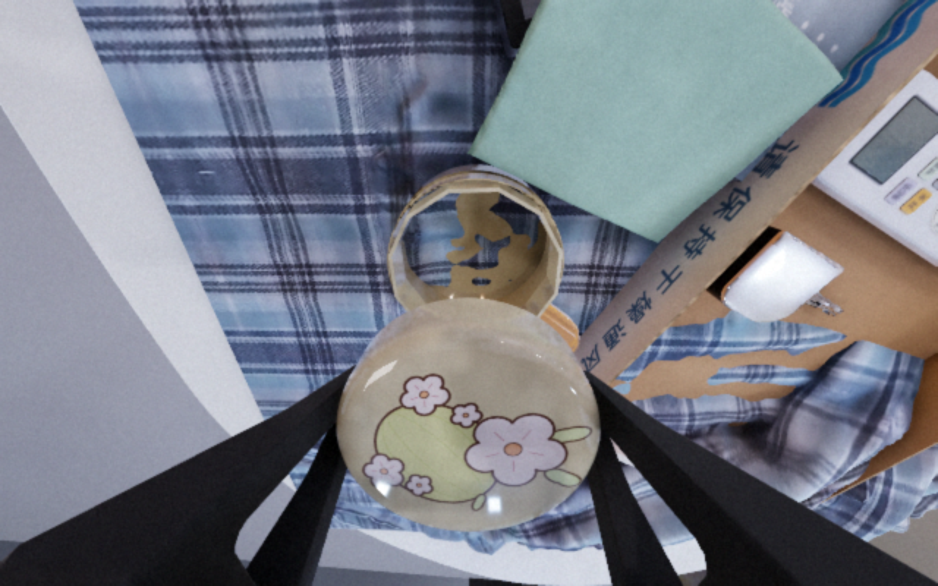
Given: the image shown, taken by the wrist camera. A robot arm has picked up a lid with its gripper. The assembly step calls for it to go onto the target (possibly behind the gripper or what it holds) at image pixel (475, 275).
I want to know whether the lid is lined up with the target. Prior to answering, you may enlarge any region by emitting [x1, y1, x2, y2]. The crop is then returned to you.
[280, 146, 720, 586]
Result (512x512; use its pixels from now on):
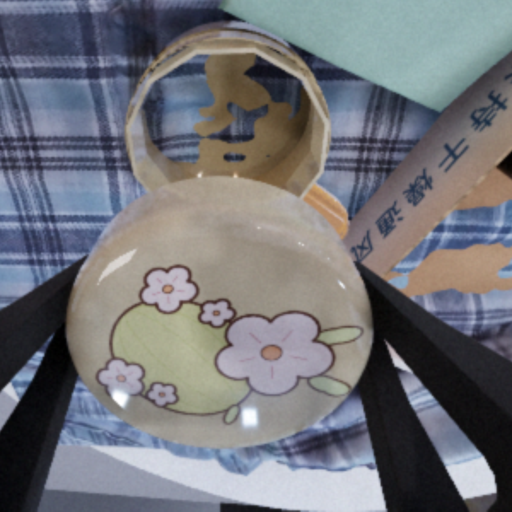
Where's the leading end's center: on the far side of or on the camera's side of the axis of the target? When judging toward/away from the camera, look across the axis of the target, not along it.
far side
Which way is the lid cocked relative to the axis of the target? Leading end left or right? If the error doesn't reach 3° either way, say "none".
none
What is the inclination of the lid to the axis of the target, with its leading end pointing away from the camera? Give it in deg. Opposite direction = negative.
7
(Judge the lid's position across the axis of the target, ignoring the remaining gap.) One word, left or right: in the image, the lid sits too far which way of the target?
left
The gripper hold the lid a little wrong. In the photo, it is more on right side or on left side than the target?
Left side
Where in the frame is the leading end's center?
(219, 298)
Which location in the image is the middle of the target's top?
(227, 150)
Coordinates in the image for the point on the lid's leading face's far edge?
(218, 392)
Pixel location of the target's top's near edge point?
(229, 46)
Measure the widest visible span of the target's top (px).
202
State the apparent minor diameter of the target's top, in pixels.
182
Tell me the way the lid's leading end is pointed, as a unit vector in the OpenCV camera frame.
[0.01, -0.37, 0.93]
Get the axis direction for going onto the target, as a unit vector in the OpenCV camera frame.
[0.02, -0.48, 0.88]
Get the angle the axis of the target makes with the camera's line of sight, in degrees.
26
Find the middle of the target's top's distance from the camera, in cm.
12.6 cm
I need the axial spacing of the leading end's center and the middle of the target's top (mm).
39.6
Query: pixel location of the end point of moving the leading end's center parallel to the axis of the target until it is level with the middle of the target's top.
(221, 215)
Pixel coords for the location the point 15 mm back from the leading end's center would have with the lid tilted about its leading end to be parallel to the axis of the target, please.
(218, 346)
